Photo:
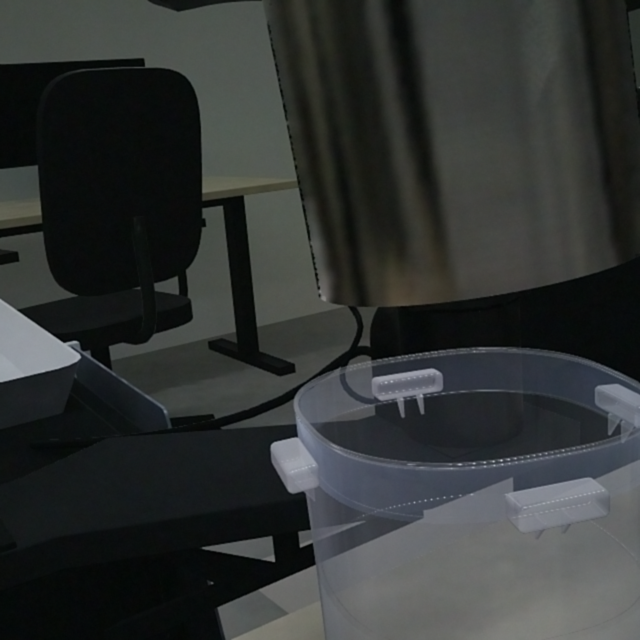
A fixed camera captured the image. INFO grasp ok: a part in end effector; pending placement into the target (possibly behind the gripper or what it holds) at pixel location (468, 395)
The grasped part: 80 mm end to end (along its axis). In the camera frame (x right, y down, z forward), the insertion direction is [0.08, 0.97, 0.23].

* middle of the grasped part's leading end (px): [480, 263]
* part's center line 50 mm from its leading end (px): [442, 19]
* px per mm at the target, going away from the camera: 1.4
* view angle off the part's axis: 80°
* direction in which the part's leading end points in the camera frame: [0.19, 0.96, 0.20]
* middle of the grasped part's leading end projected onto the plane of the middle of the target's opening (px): [486, 408]
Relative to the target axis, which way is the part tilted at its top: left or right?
left
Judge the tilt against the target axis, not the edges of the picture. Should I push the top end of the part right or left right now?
Right
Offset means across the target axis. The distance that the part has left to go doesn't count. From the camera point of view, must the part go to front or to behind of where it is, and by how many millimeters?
To behind, 9.0 mm
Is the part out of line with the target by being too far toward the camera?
Yes
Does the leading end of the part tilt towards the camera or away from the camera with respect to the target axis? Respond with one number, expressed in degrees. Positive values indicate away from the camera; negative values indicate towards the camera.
-1
